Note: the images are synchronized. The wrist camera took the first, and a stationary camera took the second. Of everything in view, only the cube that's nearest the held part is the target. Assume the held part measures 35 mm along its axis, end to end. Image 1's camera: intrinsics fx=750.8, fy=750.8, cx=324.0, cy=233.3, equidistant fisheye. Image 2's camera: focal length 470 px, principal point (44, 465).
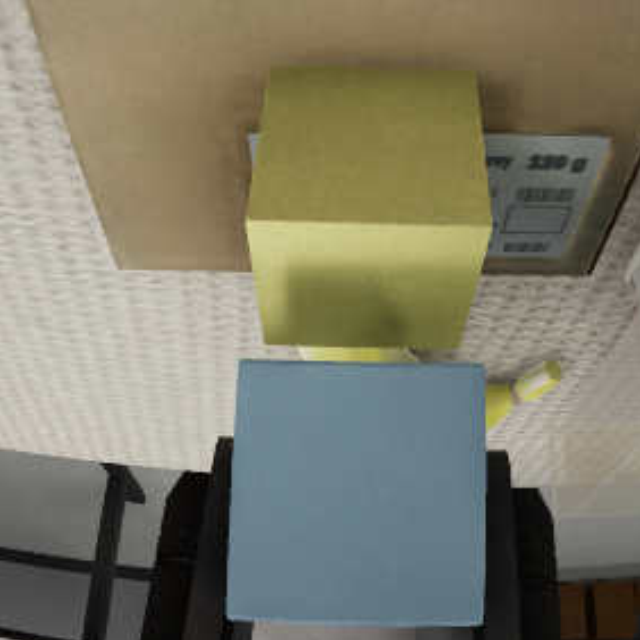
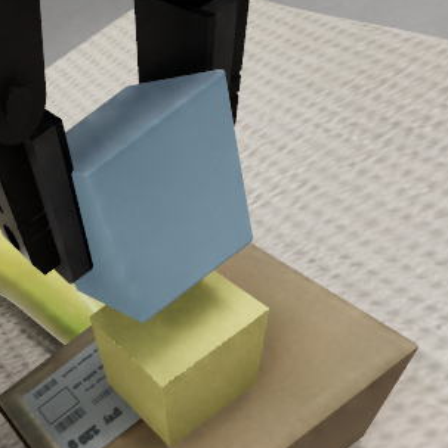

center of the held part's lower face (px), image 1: (361, 380)
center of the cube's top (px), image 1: (365, 294)
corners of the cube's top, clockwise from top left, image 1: (243, 220), (494, 226), (460, 351), (262, 346)
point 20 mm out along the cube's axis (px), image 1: (363, 408)
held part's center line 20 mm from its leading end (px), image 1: (358, 508)
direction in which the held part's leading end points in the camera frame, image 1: [0.03, -0.94, 0.34]
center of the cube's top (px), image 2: (172, 312)
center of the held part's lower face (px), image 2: (157, 268)
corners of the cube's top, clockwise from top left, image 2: (86, 316), (181, 246), (270, 308), (162, 388)
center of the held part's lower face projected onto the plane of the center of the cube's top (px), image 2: (161, 302)
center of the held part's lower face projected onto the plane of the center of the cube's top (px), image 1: (362, 312)
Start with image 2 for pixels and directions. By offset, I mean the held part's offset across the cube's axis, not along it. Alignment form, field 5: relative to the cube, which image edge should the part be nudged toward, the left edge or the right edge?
Right edge
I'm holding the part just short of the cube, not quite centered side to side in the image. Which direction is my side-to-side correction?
Rightward.
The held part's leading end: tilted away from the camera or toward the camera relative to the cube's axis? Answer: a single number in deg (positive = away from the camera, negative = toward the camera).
-15
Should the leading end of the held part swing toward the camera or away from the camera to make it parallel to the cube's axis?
away
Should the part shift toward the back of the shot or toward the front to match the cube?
Toward the front
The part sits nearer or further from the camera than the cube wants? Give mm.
Further, 4.6 mm.
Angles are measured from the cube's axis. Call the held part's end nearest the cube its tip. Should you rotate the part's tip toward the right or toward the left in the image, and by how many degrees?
Toward the left, 11°
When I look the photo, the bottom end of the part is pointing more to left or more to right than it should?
right
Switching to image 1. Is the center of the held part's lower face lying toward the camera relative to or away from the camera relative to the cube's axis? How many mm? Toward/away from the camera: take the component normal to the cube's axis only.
away, 5.4 mm
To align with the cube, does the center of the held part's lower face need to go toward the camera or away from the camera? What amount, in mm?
toward, 5.4 mm
